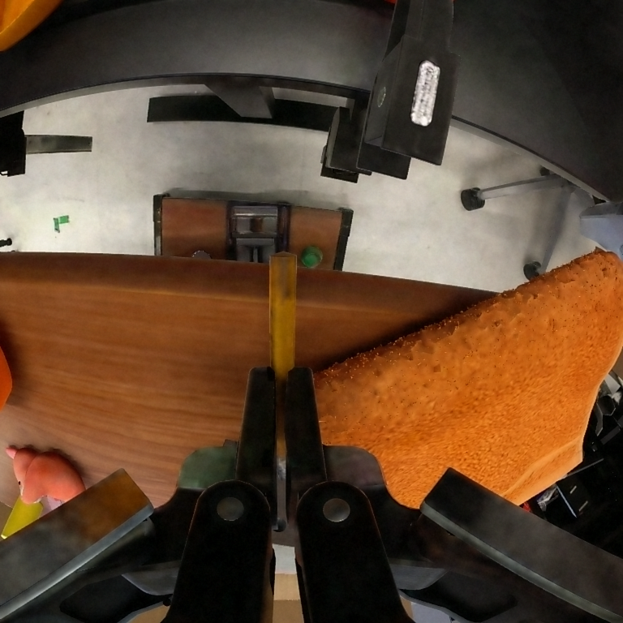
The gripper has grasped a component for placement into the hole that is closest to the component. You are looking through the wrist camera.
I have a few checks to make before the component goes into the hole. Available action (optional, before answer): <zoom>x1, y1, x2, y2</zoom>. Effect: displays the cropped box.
<zoom>180, 390, 370, 580</zoom>
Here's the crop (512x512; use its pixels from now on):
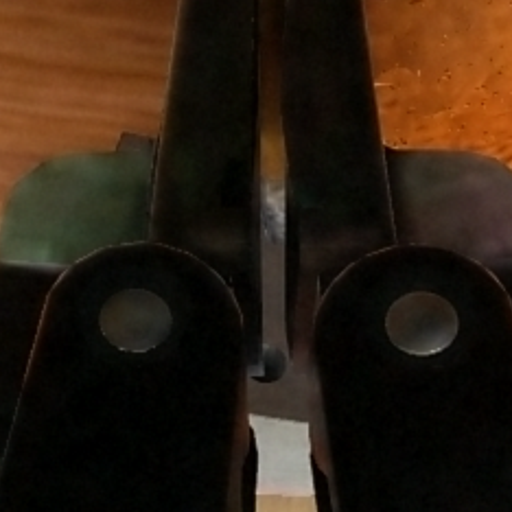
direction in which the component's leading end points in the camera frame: [-0.04, 0.95, 0.30]

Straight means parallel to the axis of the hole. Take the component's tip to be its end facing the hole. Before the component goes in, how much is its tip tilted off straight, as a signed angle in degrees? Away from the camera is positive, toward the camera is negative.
-9.2°
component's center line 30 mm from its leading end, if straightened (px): (299, 76)
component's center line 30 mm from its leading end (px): (275, 43)

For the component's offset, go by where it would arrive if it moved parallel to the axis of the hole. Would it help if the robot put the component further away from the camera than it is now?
No

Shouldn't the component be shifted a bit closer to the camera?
Yes
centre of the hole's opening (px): (264, 363)
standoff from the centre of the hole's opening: 33.2 mm
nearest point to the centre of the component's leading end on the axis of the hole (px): (277, 258)
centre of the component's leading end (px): (279, 235)

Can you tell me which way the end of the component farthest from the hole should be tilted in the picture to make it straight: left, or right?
Right

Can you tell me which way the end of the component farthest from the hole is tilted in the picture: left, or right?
Left
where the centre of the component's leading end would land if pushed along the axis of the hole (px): (266, 343)
